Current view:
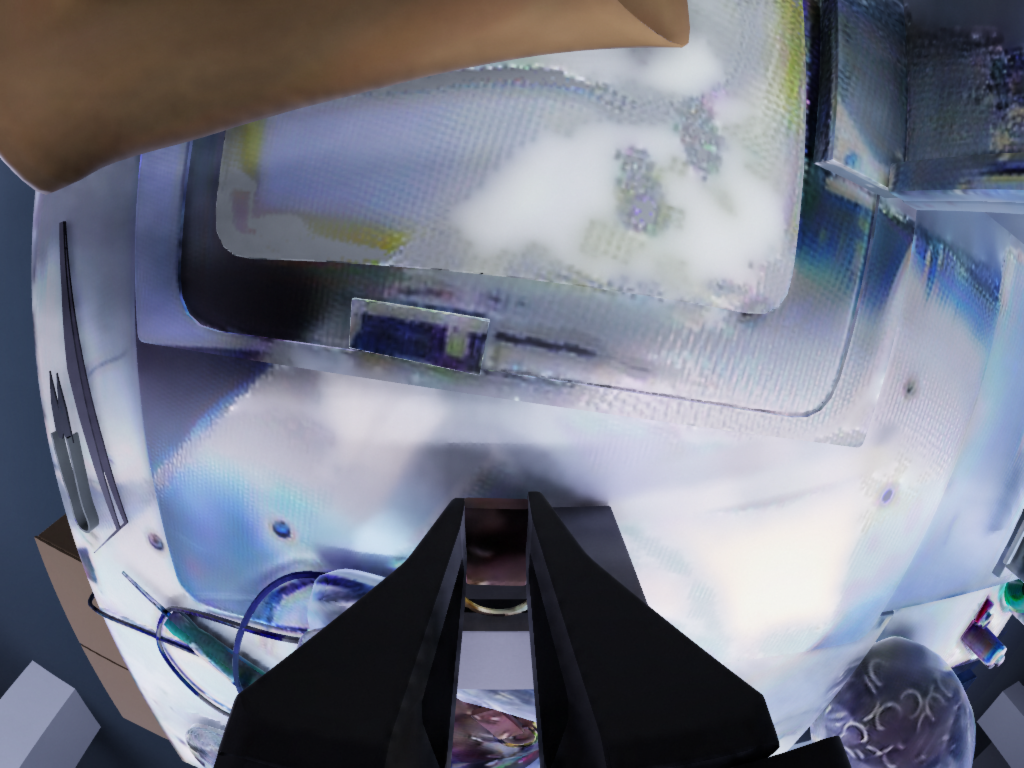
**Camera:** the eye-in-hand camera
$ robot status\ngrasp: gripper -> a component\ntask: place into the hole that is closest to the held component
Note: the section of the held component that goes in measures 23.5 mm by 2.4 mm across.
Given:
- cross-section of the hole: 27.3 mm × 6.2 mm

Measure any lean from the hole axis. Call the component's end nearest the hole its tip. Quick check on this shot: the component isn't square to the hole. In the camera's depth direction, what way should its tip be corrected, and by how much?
Toward the camera, 11.9°

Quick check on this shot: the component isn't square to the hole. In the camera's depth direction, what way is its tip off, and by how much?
Away from the camera, 11.9°

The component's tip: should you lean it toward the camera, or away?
toward

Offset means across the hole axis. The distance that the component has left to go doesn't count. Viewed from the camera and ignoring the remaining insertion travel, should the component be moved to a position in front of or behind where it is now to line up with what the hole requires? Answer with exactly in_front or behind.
behind

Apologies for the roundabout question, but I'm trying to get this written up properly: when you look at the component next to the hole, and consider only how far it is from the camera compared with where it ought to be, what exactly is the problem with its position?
It's too close to the camera

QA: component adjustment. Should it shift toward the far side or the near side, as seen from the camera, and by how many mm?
Far side, 4.4 mm
